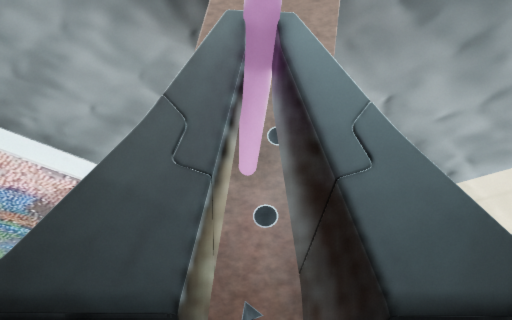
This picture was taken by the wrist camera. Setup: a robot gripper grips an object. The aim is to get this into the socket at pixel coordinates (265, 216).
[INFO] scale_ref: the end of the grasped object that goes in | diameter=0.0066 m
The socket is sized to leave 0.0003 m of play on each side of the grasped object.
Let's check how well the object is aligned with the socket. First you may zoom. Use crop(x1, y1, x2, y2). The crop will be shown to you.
crop(190, 90, 340, 240)
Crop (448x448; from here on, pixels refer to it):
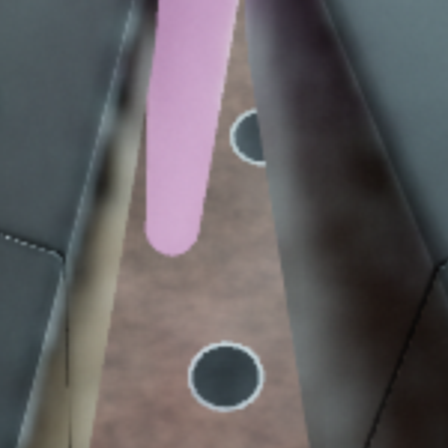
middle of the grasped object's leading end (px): [171, 234]
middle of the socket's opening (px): [225, 376]
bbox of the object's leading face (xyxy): [145, 212, 197, 257]
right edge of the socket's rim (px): [259, 373]
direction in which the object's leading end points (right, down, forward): [-0.06, 0.49, 0.87]

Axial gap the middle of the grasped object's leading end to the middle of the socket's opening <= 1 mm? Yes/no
no
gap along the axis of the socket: 13 mm
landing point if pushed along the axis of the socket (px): [178, 294]
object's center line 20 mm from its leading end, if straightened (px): [158, 122]

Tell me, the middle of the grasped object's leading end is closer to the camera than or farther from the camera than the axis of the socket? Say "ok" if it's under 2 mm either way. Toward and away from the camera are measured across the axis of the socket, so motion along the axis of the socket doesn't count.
farther

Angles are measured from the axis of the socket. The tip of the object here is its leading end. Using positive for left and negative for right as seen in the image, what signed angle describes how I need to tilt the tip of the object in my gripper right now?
-6°

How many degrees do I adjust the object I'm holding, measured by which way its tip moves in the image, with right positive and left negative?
6°

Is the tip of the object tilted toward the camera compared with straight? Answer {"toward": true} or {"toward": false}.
{"toward": false}
